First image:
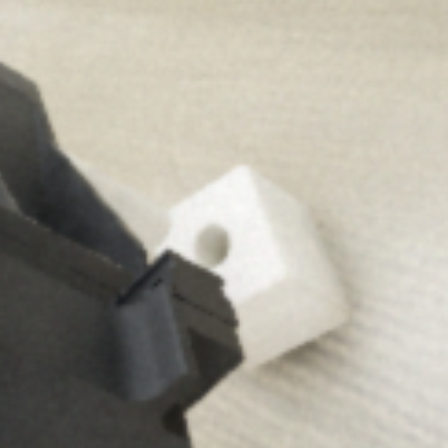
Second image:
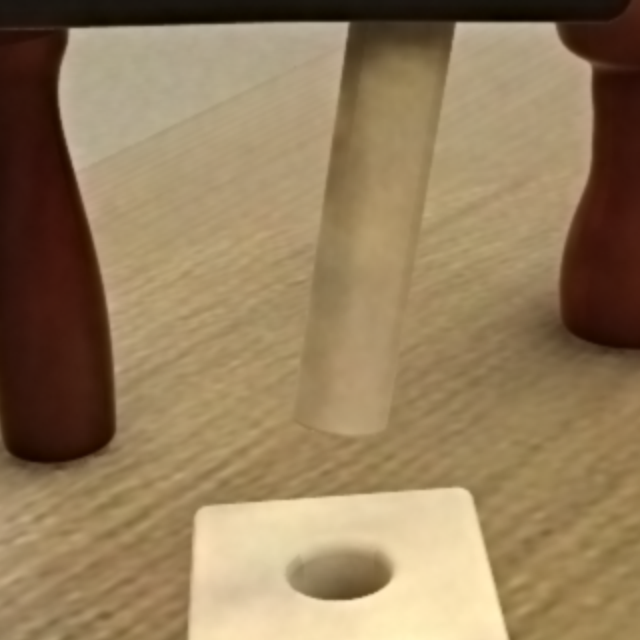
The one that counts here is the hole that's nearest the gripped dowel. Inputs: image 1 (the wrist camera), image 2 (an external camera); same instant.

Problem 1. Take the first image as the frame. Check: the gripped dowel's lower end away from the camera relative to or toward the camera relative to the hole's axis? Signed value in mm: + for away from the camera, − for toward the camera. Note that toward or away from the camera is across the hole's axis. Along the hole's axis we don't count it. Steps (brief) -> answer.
The first image: leading end at (159, 229), hole at (210, 245)
The second image: leading end at (338, 423), hole at (339, 567)
Let g be the gap along the axis, d the offset away from the first image's camera, and s the offset downward in the first image
s ≈ 2.8 mm
In the first image it looks 11.0 mm out along the axis: 0.65 g + 0.76 d - 0.01 s = 11.0
In the second image it looks 0.4 mm across the axis (right is positive): 0.75 d - 0.66 s = 0.4
Solving: g = 13.5 mm, d = 3.0 mm
Answer: 3.0
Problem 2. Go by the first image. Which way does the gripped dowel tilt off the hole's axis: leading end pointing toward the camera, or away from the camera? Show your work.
If it were straight, the gripped dowel would be seen about 44° from end-on
It's seen about 58° from end-on
Its rear end leans 58 - 44 = 14° away from the camera, so its leading end points toward the camera
Answer: toward
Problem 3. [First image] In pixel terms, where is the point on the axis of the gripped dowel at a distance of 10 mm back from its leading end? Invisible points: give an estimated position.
(124, 209)
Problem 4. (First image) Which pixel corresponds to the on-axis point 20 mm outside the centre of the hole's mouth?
(155, 212)
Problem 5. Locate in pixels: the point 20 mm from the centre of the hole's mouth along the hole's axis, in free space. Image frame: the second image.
(333, 379)
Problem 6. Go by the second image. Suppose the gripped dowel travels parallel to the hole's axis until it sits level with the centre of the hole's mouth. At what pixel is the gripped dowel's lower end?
(342, 546)
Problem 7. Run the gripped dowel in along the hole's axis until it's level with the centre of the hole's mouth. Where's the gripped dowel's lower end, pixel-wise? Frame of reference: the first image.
(195, 251)
